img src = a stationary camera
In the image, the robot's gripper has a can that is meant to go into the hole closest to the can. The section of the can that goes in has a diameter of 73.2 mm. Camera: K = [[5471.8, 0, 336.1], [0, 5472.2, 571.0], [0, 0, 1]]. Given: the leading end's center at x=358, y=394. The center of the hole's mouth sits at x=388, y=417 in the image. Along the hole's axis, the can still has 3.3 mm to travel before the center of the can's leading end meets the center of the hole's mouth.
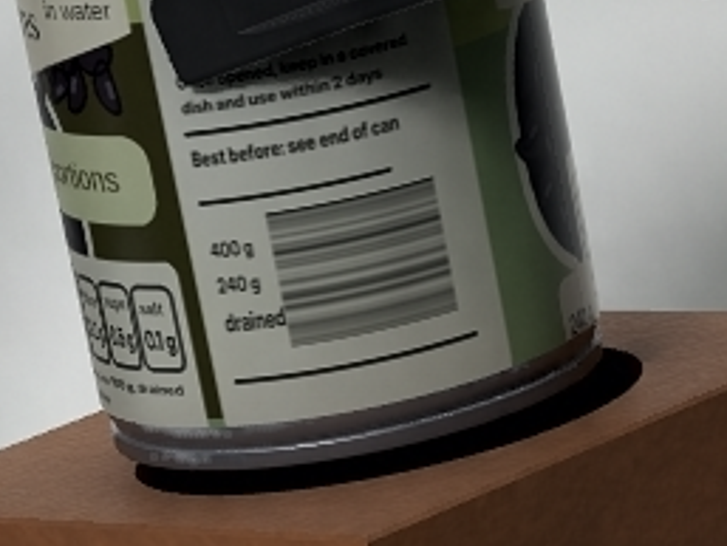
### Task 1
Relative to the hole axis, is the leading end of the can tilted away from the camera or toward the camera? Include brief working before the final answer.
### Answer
If it were straight, the can would be seen about 78° from end-on
It's seen about 76° from end-on
Its rear end leans 78 - 76 = 2° toward the camera, so its leading end points away from the camera
So: Away

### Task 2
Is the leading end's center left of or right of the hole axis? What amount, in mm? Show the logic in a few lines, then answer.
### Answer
Leading end at x=358, y=394, hole at x=388, y=417
Gap along the axis ≈ 3.3 mm
Pushed straight in, it lands at x=363, y=416
Its miss has a component of 24.4 px left
Scale that way ≈ 6.96 px/mm
Offset = 24.4 / 6.96 = 3.5 mm
So: Left, 3.5 mm

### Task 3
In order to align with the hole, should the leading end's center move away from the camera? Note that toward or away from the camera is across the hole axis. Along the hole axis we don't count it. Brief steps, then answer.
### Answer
Leading end at x=358, y=394, hole at x=388, y=417
Gap along the axis ≈ 3.3 mm
Pushed straight in, it lands at x=363, y=416
Its miss has a component of 6.1 px away from the camera
Scale that way ≈ 1.44 px/mm
Offset = 6.1 / 1.44 = 4.2 mm
So: No

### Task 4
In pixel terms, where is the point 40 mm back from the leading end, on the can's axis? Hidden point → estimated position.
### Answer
x=305, y=125

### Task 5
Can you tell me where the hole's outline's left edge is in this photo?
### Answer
x=134, y=471

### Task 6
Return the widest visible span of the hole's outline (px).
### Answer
518 px

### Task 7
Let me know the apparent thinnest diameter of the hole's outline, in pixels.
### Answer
108 px

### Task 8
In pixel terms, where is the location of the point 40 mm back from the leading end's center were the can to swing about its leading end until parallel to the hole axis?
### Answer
x=301, y=125
